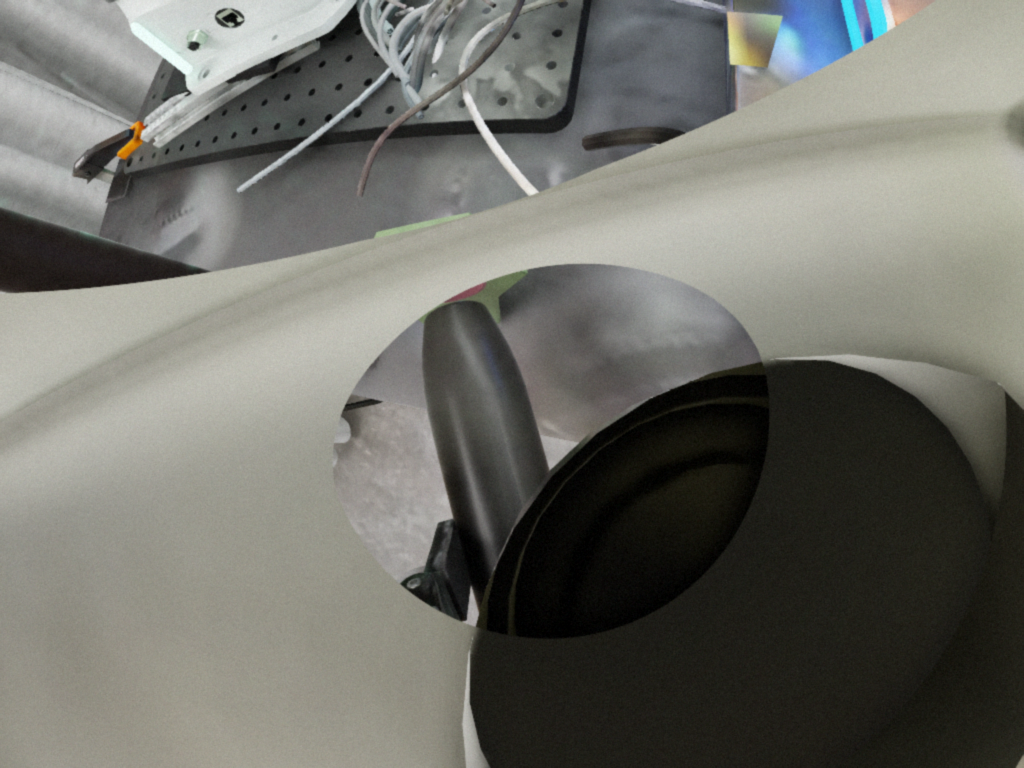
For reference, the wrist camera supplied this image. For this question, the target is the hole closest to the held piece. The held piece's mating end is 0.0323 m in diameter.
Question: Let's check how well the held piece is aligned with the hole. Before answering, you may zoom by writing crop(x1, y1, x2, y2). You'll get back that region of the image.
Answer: crop(250, 200, 610, 560)
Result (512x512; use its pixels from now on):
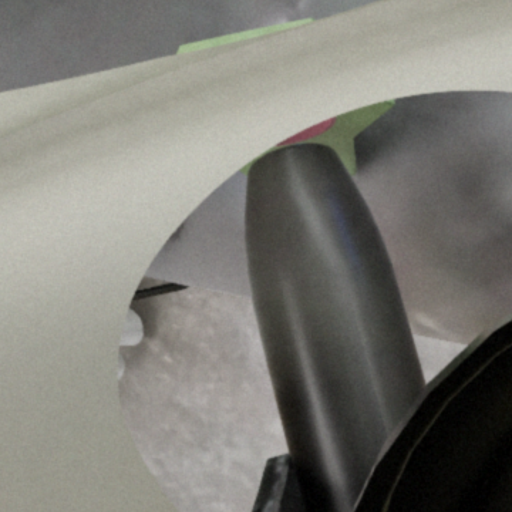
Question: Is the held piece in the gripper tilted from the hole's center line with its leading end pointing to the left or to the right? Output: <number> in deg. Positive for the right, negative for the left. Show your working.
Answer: Leading end at (290, 159)
50 mm back along its center line: (335, 334)
If it were straight, that would be at (317, 338)
The difference has a component of 17.9 px to the right
At about 3.77 px/mm, that's 17.9 / 3.77 = 4.7 mm
Its tail end leans asin(4.7 / 50) = 5° that way, so its leading end points to the left
=> -5
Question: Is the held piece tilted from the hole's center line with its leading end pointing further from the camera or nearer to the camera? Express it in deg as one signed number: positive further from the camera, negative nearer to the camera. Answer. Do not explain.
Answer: 4
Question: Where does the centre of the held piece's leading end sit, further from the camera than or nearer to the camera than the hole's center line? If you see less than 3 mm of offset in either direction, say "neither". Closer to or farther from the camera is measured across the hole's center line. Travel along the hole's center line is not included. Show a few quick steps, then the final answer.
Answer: Leading end at (290, 159), hole at (275, 127)
Gap along the axis ≈ 10.5 mm
Pushed straight in, it lands at (285, 124)
Its miss has a component of 2.1 px nearer to the camera
Scale that way ≈ 1.14 px/mm
Offset = 2.1 / 1.14 = 1.8 mm
=> neither
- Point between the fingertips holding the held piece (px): (371, 465)
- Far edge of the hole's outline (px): (277, 145)
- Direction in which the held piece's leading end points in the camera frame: [-0.26, -0.95, 0.19]
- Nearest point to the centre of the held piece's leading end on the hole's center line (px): (280, 162)
